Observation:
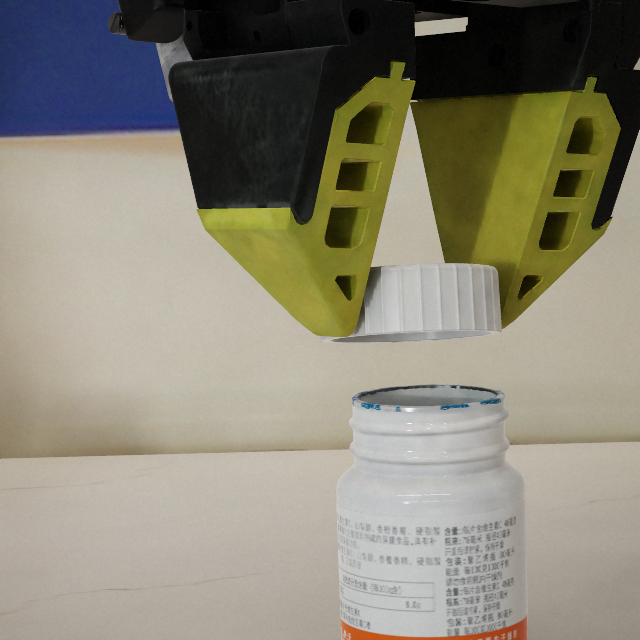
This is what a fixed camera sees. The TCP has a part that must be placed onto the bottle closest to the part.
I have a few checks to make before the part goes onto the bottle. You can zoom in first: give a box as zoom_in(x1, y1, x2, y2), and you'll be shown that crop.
zoom_in(230, 180, 550, 500)
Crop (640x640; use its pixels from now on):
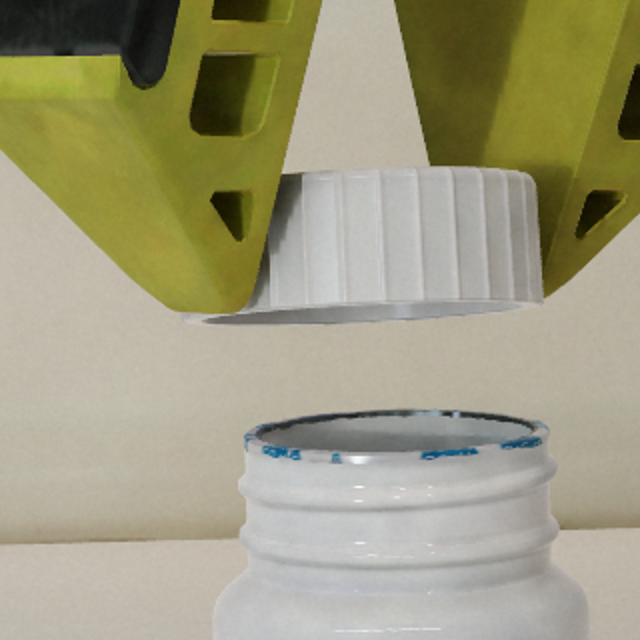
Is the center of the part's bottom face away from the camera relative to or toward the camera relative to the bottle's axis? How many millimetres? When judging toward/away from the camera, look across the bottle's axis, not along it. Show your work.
Bottom at (362, 314), bottle at (396, 429)
Gap along the axis ≈ 13.0 mm
Pushed straight on, it lands at (365, 424)
Its miss has a component of 6.0 px away from the camera
Scale that way ≈ 1.28 px/mm
Offset = 6.0 / 1.28 = 4.7 mm
So: Away, 4.7 mm
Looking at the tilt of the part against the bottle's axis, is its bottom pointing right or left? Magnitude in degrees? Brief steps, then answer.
Bottom at (362, 314)
10 mm back along its center line: (358, 228)
If it were straight, that would be at (360, 228)
The difference has a component of 2.1 px left
At about 8.62 px/mm, that's 2.1 / 8.62 = 0.2 mm
Its back end leans asin(0.2 / 10) = 1° that way, so its bottom points right
So: Right, 1°
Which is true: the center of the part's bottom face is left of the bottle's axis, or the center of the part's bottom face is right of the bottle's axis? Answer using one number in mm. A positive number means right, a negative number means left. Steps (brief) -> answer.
Bottom at (362, 314), bottle at (396, 429)
Gap along the axis ≈ 13.0 mm
Pushed straight on, it lands at (365, 424)
Its miss has a component of 31.4 px left
Scale that way ≈ 8.63 px/mm
Offset = 31.4 / 8.63 = 3.6 mm
So: -3.6
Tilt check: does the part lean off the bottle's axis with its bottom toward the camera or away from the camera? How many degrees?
Toward, 10°
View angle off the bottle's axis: 81°
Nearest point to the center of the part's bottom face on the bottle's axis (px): (393, 318)
